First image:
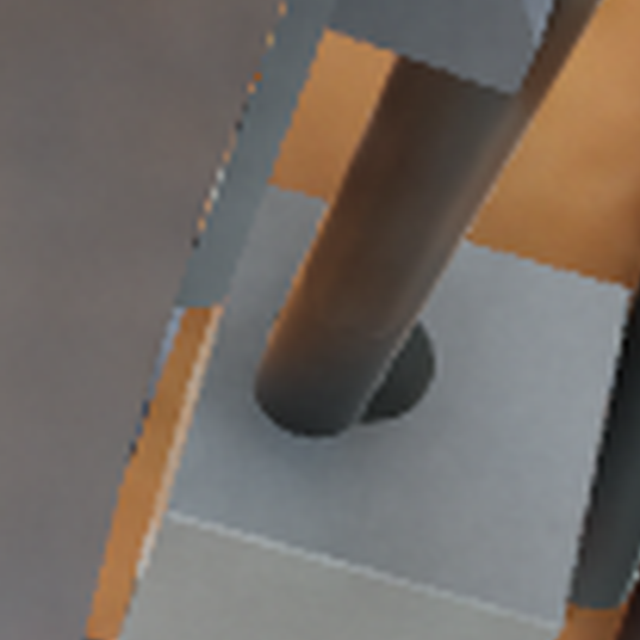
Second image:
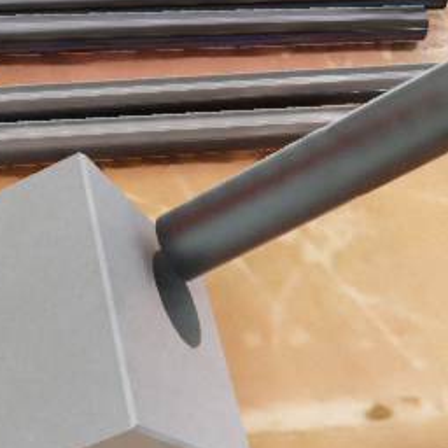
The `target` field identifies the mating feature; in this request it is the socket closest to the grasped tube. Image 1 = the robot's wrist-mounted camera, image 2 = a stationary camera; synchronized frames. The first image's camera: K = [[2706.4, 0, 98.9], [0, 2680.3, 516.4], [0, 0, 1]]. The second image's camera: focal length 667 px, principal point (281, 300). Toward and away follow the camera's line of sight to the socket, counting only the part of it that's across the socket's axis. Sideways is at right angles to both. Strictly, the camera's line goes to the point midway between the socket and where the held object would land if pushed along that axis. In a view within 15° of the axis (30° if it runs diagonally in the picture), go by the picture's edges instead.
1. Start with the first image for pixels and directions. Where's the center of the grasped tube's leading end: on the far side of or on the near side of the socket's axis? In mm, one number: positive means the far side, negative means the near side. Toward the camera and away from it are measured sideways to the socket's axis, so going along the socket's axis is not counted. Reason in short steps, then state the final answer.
The first image: leading end at (309, 389), socket at (352, 352)
The second image: leading end at (175, 248), socket at (177, 298)
Let g be the gap along the axis, d the offset away from the first image's camera, and s the offset to the right in the first image
s ≈ -2.4 mm
In the first image it looks -5.1 mm out along the axis: 0.51 g + 0.86 d + 0.01 s = -5.1
In the second image it looks 2.7 mm out along the axis: 0.96 g + 0.23 d - 0.18 s = 2.7
Solving: g = 4.4 mm, d = -8.5 mm
Answer: -8.5
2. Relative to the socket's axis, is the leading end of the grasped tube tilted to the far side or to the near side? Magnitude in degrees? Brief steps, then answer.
If it were straight, the grasped tube would be seen about 29° from end-on
It's seen about 23° from end-on
Its back end leans 29 - 23 = 6° to the near side, so its leading end points to the far side
Answer: far side, 6°
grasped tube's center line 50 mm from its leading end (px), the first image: (415, 181)
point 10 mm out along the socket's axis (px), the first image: (373, 306)
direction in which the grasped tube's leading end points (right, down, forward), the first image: [-0.10, 0.30, 0.95]
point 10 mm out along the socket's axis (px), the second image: (233, 274)
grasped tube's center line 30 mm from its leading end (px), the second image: (353, 155)
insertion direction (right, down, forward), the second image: [-0.91, 0.38, 0.15]
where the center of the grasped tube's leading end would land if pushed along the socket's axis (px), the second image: (149, 259)
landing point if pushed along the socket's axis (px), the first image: (301, 409)
